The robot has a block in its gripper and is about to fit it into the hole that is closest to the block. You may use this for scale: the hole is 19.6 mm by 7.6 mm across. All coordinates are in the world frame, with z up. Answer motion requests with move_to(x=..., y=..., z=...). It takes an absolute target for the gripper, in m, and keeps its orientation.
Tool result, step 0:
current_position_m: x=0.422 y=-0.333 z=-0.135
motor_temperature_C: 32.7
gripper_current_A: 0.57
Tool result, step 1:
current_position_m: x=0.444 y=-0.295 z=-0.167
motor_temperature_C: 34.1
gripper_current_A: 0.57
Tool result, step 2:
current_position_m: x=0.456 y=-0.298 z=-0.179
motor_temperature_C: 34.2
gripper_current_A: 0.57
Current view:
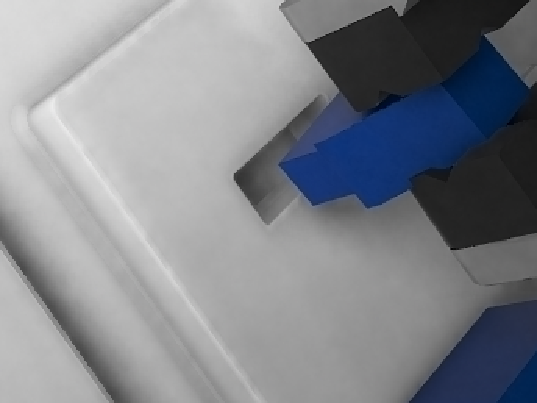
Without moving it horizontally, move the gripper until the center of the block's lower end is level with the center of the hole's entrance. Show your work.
Now at x=0.456 y=-0.298 z=-0.179
Move by x=0.000 y=0.000 z=-0.006
x: 0.456 + 0.000 = 0.456
y: -0.298 + 0.000 = -0.298
z: -0.179 - 0.006 = -0.185
So: move_to(x=0.456, y=-0.298, z=-0.185)
